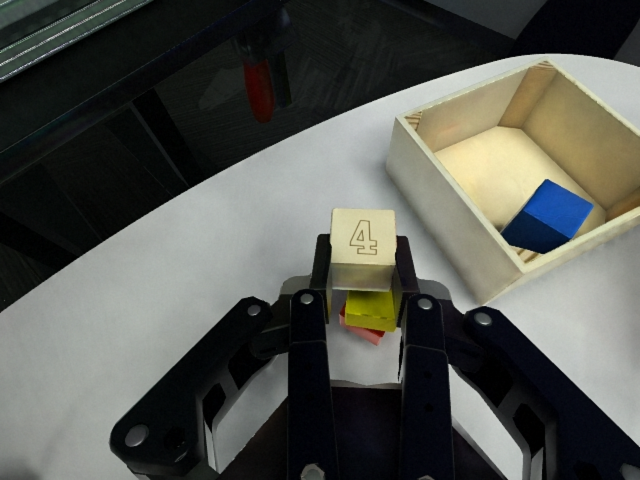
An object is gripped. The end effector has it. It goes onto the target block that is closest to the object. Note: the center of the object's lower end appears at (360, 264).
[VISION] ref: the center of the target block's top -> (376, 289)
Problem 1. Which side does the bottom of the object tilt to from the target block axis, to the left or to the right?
Right
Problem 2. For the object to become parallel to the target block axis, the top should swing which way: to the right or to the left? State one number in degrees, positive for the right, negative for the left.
2
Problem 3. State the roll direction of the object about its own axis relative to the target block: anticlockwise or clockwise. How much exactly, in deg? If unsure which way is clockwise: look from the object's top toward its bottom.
6° anticlockwise
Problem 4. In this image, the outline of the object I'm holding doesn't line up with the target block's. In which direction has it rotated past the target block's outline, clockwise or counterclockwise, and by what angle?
Counterclockwise, 6°.
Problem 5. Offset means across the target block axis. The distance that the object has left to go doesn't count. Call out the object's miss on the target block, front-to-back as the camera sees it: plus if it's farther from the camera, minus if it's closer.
+6 mm
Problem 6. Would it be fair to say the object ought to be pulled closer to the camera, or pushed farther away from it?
pulled
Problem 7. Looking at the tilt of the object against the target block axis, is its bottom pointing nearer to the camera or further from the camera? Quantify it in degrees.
5° nearer
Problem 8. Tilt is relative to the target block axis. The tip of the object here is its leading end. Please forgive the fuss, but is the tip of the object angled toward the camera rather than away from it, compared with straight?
Yes
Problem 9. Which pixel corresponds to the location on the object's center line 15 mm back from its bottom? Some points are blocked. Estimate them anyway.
(361, 249)
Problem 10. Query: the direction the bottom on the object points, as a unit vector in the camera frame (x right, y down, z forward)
[0.06, 0.54, 0.84]
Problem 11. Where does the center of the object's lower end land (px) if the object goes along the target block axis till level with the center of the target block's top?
(359, 274)
